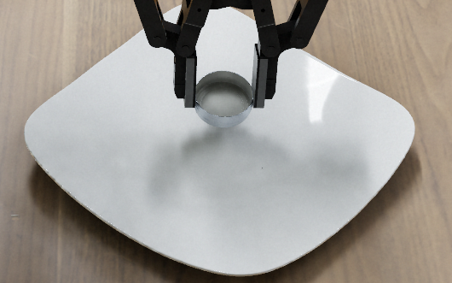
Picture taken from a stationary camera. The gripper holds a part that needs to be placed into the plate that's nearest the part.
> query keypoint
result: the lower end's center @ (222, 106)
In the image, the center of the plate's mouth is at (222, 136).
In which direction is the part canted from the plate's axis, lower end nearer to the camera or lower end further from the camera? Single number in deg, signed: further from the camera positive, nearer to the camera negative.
9
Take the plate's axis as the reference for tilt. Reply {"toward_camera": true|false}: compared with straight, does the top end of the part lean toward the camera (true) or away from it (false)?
{"toward_camera": true}
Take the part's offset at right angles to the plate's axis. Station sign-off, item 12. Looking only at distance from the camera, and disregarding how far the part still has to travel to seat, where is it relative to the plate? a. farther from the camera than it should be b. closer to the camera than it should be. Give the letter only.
a
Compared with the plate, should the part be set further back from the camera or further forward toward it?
Further forward
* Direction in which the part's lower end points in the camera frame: [-0.05, 0.57, 0.82]
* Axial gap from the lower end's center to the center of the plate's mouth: 7.2 mm
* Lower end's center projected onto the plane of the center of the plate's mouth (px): (221, 114)
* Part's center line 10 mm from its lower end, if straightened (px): (223, 94)
